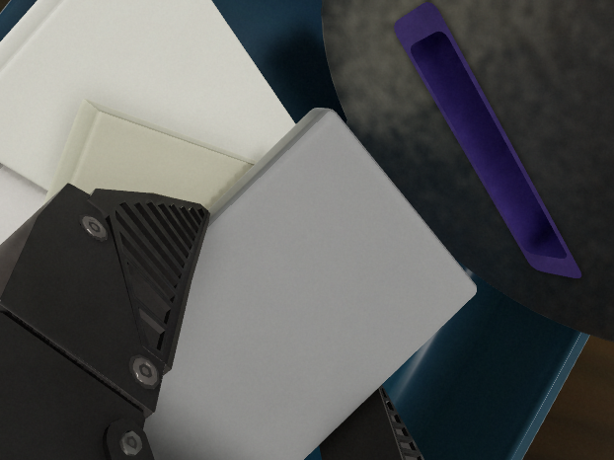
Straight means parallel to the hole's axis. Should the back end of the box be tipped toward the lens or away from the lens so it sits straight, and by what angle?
Toward the lens, 12°

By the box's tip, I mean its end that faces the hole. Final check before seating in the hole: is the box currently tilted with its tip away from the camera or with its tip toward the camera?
It is tilted with its tip 12° toward the camera.

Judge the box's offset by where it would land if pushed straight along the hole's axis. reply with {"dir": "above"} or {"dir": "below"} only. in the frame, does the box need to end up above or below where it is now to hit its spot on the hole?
{"dir": "below"}

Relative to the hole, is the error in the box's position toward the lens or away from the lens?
Away from the lens

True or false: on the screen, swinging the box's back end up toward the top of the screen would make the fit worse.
False

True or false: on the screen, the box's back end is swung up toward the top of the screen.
False

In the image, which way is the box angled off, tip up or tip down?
Tip up
